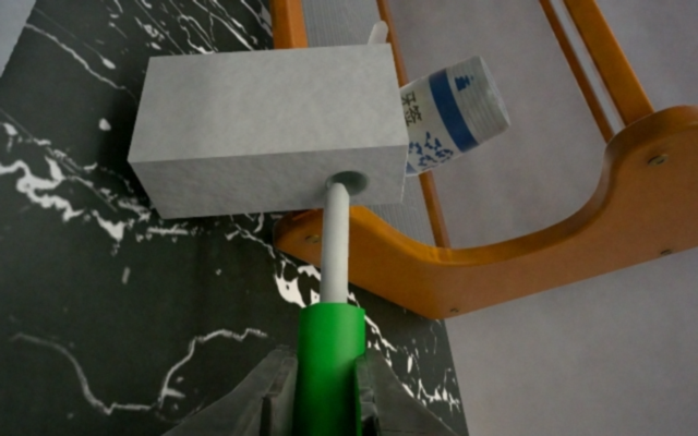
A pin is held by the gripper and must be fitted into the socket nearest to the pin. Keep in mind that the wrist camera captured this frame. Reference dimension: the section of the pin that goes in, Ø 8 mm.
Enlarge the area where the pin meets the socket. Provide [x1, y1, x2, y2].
[270, 160, 390, 280]
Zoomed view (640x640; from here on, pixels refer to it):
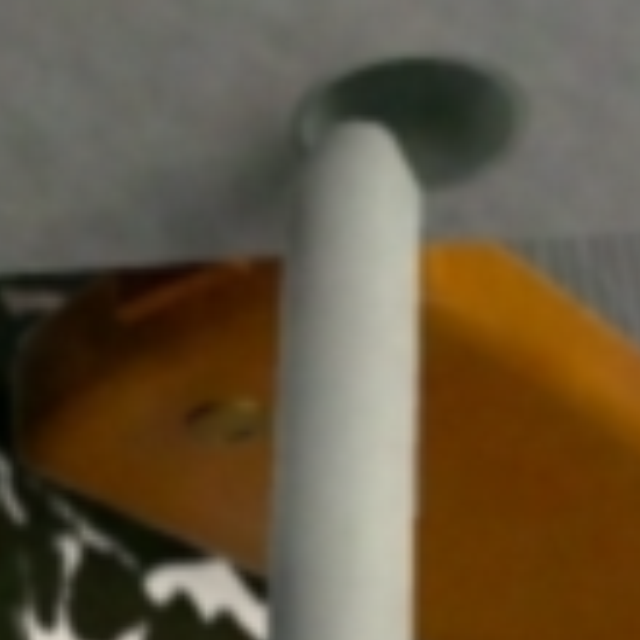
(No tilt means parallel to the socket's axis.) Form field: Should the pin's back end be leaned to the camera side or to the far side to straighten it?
The back end should be leaned 5° to the camera side.
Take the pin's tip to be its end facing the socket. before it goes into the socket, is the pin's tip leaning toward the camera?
yes
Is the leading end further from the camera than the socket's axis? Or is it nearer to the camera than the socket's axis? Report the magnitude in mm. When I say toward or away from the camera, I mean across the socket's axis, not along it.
0 mm
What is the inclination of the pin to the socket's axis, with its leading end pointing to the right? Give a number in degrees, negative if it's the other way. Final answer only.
+5
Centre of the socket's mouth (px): [409, 125]
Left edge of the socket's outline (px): [304, 133]
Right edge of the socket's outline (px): [515, 116]
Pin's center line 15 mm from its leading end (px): [348, 356]
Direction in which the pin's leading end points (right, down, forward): [0.02, -0.88, 0.48]
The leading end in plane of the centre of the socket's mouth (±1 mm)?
Yes
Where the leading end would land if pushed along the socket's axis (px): [355, 130]
